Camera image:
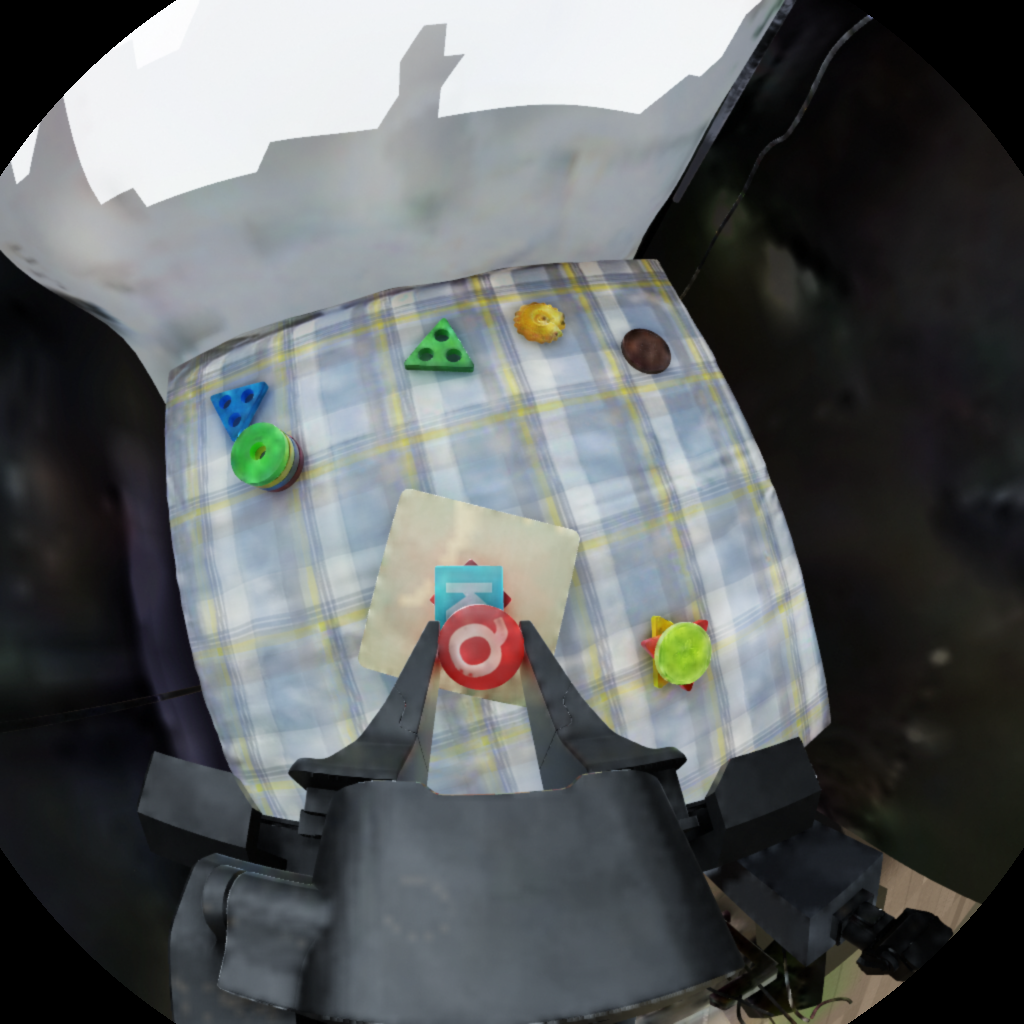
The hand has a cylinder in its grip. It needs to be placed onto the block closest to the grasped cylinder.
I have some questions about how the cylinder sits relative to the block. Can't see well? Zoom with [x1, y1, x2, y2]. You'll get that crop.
[340, 480, 580, 720]
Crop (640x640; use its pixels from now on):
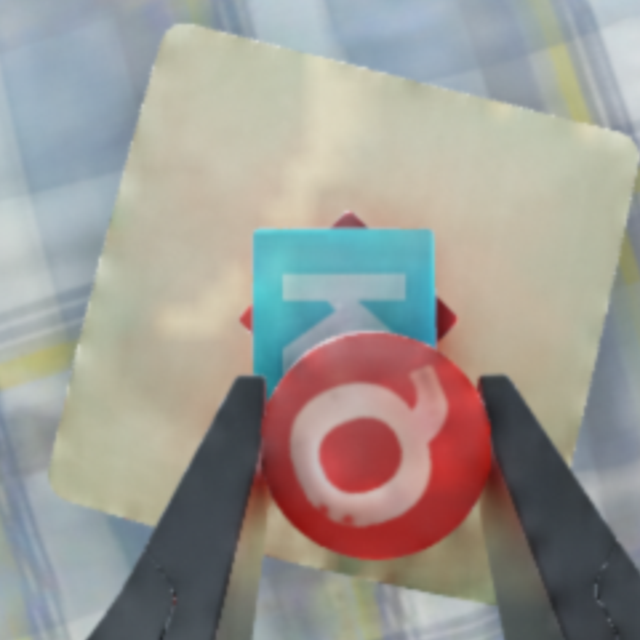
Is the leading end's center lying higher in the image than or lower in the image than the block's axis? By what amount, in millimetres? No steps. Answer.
16.8 mm lower
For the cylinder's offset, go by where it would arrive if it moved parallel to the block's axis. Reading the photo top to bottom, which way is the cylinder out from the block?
Toward the bottom
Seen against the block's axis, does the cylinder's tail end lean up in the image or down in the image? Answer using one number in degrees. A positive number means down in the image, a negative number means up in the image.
0
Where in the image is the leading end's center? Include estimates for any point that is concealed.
(368,427)
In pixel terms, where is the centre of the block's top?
(344,320)
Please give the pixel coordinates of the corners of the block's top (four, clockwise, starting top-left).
(251,226), (435,226), (438,412), (252,413)
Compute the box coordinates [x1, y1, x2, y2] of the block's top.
[251, 226, 438, 413]
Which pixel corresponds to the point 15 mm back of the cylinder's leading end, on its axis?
(372,437)
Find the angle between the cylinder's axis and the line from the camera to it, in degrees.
6
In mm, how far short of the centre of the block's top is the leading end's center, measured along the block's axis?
Hard to tell when looking along the axis: about 0 to 9 mm. A side view would help.
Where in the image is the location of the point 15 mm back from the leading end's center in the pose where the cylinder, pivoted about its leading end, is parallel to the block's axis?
(372,438)
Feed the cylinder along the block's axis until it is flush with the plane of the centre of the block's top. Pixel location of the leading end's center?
(368,426)
